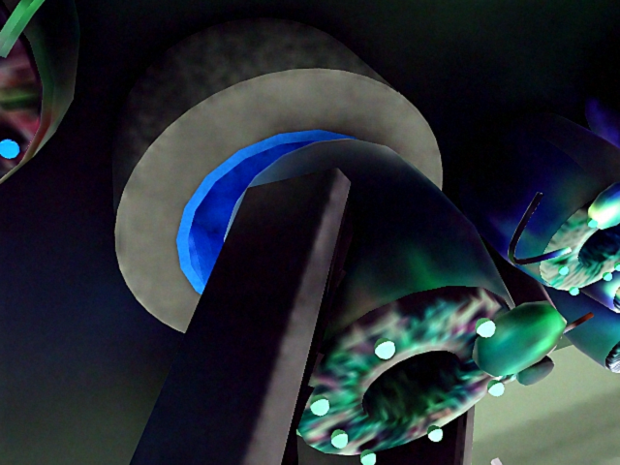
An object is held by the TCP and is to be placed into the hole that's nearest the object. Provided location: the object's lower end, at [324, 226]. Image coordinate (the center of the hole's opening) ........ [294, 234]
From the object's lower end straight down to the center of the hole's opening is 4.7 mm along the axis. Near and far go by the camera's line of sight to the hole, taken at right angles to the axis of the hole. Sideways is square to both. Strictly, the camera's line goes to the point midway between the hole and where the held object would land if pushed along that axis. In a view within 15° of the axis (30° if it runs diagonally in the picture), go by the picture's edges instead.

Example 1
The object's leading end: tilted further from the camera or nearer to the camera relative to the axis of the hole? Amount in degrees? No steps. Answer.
1.1 degrees further
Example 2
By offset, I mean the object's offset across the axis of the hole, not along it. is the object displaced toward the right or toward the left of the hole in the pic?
toward the right
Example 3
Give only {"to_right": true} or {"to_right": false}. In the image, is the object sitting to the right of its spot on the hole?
{"to_right": true}
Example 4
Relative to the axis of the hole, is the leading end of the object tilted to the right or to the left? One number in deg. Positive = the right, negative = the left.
0.7
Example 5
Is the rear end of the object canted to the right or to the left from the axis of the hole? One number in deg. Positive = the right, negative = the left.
-0.7
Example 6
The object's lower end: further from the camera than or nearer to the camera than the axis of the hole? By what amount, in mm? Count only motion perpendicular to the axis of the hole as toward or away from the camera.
2.2 mm nearer
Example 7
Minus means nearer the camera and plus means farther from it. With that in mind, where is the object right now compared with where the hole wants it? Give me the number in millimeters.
-2.2 mm
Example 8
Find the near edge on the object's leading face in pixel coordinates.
[286, 149]
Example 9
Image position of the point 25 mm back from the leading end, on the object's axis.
[363, 298]
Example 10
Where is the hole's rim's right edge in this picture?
[387, 185]
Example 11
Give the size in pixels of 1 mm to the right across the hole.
3.9
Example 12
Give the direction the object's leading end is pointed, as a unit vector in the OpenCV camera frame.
[-0.30, -0.60, 0.74]
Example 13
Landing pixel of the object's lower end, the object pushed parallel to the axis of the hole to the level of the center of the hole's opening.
[317, 215]
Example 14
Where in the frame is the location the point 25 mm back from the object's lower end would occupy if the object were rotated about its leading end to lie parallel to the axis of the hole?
[365, 299]
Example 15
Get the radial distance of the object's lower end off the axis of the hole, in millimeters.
7.8
